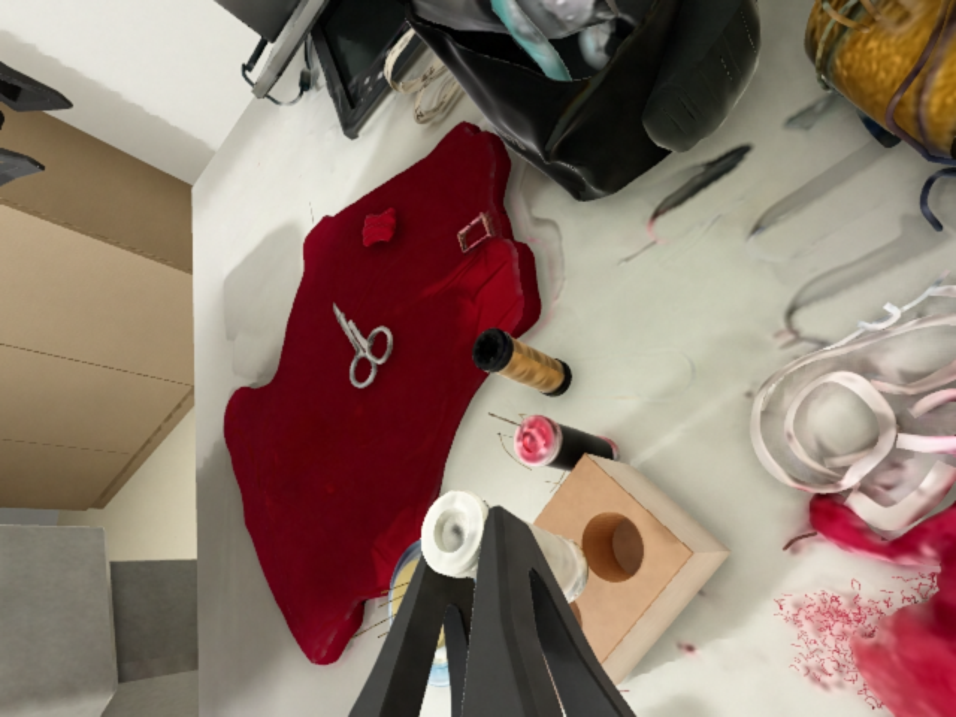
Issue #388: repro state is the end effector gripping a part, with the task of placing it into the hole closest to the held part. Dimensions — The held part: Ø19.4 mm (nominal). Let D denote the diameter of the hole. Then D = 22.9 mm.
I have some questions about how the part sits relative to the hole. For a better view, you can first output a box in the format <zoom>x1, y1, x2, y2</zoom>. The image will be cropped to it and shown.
<zoom>360, 390, 670, 700</zoom>
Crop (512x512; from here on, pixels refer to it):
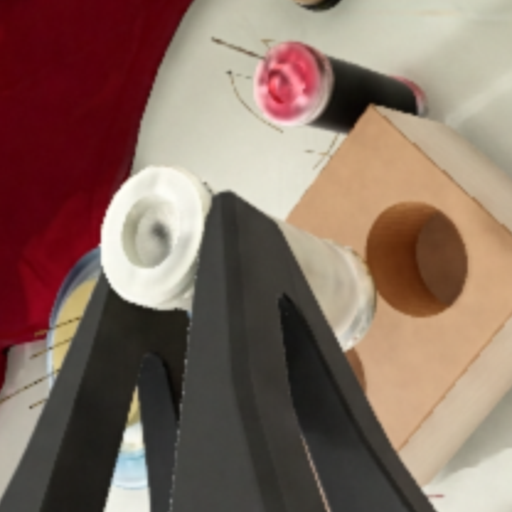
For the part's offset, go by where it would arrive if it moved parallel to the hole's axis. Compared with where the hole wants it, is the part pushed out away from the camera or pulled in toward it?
Pushed out
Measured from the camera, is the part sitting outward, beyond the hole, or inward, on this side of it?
Outward
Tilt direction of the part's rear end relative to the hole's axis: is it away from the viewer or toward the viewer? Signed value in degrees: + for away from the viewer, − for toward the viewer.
-5
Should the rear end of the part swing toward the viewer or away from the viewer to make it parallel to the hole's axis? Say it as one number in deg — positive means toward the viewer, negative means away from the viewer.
-5
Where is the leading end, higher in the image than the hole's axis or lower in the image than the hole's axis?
lower
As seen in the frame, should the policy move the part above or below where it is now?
Above
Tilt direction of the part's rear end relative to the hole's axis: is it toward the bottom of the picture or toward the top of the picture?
up
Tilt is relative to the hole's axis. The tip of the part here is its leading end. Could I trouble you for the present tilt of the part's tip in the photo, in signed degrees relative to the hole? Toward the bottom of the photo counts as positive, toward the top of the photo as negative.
+11°
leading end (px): (330, 297)
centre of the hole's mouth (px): (414, 257)
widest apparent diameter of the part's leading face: 110 px
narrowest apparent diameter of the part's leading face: 93 px
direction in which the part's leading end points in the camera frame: [0.56, 0.46, 0.69]
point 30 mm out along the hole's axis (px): (342, 258)
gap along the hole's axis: 25.2 mm
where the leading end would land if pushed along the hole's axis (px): (391, 292)
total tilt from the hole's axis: 12°
